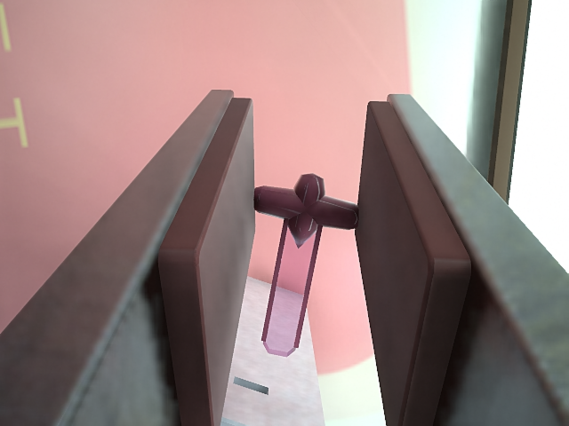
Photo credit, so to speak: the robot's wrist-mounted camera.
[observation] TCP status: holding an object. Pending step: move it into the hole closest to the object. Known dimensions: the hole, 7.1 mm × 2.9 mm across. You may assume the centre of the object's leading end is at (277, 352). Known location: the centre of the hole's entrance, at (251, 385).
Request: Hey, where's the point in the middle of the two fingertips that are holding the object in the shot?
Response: (307, 170)

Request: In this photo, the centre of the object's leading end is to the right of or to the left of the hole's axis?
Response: right

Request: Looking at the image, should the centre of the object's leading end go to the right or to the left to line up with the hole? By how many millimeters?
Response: 2 mm left

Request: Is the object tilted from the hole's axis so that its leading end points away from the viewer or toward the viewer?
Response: away

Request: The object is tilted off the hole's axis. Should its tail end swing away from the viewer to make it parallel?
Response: yes

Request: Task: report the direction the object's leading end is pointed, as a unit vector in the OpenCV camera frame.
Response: [-0.18, 0.97, 0.14]

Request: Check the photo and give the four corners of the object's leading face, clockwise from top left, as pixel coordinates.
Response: (262, 347), (294, 353), (293, 358), (261, 352)

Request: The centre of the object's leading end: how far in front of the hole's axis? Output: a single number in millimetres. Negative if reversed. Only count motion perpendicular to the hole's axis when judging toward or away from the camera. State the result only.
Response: 10

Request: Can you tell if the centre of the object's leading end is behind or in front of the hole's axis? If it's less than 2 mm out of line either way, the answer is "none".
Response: in front

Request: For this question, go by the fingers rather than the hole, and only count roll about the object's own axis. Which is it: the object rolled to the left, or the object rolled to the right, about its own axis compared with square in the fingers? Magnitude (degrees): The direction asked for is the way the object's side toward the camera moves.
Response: 1.5° left

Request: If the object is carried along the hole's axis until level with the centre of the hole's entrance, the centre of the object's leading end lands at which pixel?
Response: (254, 416)

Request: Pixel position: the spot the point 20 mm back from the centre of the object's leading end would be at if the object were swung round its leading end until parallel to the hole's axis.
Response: (318, 244)

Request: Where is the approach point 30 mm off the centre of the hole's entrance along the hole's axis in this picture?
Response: (303, 243)

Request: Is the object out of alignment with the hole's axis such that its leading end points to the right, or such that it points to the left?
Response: right

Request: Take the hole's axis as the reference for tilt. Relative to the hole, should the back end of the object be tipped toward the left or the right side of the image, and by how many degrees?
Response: Toward the right side, 8.9 degrees

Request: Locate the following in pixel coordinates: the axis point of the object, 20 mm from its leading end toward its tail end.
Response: (299, 240)

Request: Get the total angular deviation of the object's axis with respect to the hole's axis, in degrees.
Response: 9.1
